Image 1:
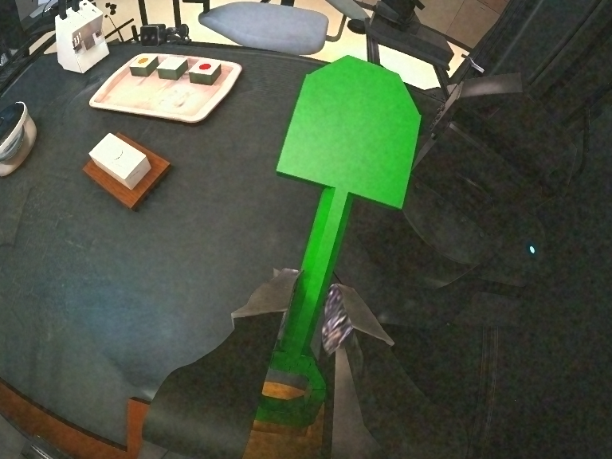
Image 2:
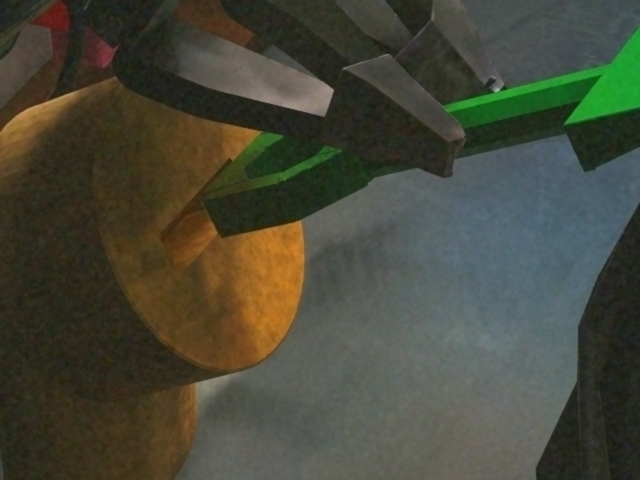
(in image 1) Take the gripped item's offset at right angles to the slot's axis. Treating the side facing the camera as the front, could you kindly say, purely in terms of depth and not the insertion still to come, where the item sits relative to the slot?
In front of it

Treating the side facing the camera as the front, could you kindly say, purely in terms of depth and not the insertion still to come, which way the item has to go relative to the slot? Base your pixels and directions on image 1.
Toward the back

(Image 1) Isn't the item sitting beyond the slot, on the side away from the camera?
No

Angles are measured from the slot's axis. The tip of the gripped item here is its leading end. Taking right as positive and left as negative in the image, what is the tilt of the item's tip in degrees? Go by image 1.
-3°

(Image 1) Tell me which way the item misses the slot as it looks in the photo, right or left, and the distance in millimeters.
Left, 2.1 millimeters

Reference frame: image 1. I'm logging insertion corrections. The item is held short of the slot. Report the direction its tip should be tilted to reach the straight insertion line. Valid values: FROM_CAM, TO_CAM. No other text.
FROM_CAM

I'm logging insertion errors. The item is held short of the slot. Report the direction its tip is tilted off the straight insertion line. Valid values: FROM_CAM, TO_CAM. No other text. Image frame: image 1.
TO_CAM
